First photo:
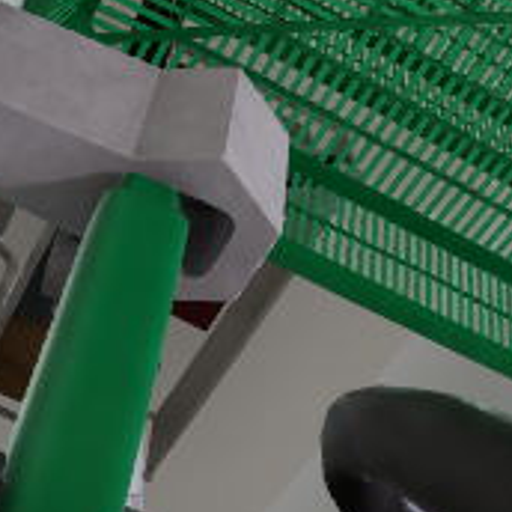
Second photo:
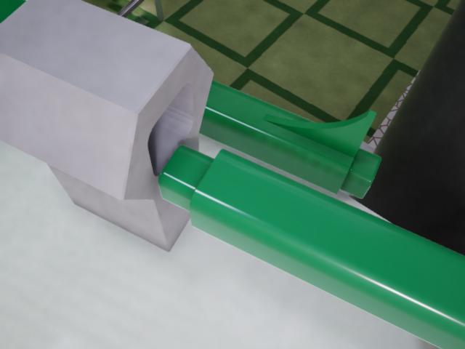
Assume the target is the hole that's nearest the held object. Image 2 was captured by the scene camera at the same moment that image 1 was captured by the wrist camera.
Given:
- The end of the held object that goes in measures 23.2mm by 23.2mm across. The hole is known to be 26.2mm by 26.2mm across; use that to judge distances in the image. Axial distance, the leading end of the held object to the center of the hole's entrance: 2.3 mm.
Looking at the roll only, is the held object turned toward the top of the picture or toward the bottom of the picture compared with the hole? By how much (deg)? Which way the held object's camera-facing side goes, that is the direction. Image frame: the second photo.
1° down
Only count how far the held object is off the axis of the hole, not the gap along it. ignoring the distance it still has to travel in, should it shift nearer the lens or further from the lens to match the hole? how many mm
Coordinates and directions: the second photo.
nearer the lens, 8 mm
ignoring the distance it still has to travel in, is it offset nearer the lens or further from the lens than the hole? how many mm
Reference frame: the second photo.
further from the lens, 8 mm
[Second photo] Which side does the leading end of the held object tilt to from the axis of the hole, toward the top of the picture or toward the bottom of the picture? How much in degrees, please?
0°
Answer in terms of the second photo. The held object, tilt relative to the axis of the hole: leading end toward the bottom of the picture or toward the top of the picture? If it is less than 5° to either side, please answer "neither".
neither
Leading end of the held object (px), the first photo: (144, 200)
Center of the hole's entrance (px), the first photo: (178, 233)
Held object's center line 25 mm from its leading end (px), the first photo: (127, 259)
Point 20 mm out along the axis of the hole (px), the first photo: (167, 280)
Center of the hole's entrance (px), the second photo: (172, 130)
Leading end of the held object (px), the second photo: (171, 171)
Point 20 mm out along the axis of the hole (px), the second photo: (228, 155)
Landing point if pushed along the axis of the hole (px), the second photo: (165, 168)
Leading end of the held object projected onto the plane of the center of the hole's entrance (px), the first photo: (145, 196)
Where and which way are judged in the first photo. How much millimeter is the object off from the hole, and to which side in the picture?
11 mm to the left
